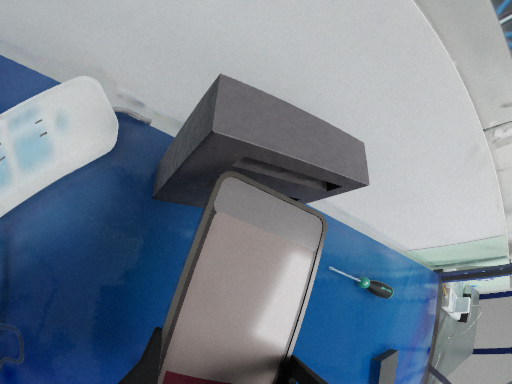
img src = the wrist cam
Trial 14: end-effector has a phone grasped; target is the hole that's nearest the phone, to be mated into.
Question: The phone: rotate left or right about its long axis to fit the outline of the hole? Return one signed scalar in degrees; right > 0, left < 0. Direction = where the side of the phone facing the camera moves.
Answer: +9
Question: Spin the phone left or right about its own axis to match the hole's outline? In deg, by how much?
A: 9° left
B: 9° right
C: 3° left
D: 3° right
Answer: B
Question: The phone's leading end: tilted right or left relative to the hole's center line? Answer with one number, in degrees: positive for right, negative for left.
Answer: +15
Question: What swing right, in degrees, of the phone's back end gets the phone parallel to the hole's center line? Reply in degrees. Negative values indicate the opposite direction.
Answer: +15
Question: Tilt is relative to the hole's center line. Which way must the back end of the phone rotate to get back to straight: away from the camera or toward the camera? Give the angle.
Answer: Away from the camera, 6°
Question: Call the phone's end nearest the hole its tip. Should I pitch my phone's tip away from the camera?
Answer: No.
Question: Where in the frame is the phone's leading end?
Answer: (276, 195)
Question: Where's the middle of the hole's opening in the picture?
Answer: (293, 177)
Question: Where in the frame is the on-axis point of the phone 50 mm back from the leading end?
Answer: (252, 275)
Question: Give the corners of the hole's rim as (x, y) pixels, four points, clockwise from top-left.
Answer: (231, 165), (244, 156), (342, 186), (326, 191)
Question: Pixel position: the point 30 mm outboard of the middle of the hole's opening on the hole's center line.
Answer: (293, 224)
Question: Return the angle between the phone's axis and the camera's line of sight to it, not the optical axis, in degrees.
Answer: 69°
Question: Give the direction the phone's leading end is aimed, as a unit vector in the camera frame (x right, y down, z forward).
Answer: [0.30, -0.89, 0.35]
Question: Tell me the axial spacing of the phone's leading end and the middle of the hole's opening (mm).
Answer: 12.5 mm
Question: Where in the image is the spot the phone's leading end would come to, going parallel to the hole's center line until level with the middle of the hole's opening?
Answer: (277, 176)
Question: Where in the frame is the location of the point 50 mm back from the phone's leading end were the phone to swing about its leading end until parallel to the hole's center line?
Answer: (275, 279)
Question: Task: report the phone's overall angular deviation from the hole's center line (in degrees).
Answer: 16°
